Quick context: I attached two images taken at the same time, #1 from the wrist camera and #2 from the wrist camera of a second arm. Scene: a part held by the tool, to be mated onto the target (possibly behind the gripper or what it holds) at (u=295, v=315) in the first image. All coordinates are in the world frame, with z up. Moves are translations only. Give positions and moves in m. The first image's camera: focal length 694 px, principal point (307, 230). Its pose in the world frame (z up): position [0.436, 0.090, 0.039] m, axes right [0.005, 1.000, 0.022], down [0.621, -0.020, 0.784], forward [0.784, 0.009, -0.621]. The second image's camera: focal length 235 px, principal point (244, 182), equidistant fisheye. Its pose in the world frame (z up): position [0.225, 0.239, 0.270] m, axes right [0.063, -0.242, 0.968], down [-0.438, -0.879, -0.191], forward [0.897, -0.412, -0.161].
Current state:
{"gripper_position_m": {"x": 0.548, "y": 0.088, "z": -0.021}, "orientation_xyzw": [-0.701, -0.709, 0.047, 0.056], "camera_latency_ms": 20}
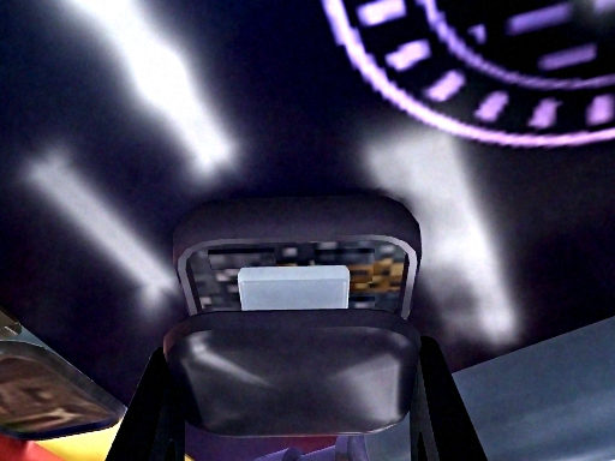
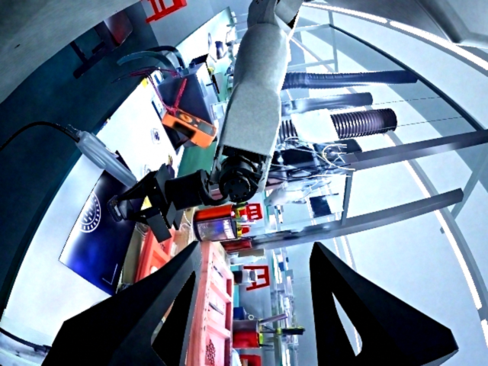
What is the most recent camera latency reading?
20 ms
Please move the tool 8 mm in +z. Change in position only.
{"x": 0.000, "y": 0.000, "z": 0.008}
